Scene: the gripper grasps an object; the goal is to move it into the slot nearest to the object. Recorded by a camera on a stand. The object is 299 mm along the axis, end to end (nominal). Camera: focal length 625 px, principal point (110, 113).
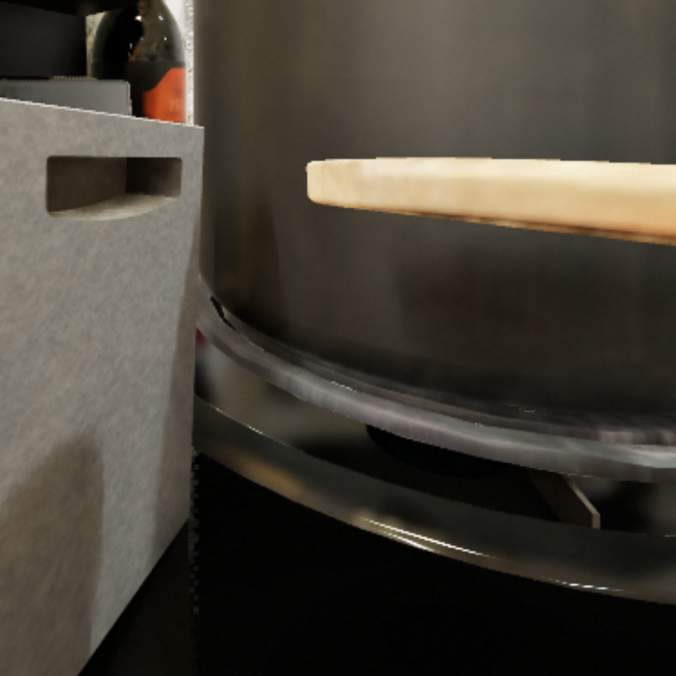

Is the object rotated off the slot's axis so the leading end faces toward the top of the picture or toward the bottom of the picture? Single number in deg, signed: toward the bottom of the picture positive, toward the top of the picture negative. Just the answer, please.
1

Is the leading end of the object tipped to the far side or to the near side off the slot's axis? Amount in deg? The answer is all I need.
0°

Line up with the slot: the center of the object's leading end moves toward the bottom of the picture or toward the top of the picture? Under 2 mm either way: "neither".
down

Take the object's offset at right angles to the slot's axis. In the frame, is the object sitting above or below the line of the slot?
Above
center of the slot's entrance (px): (127, 187)
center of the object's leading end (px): (310, 180)
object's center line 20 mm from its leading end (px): (475, 188)
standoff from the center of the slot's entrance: 27.6 mm
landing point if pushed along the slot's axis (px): (133, 168)
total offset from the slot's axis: 3.5 mm
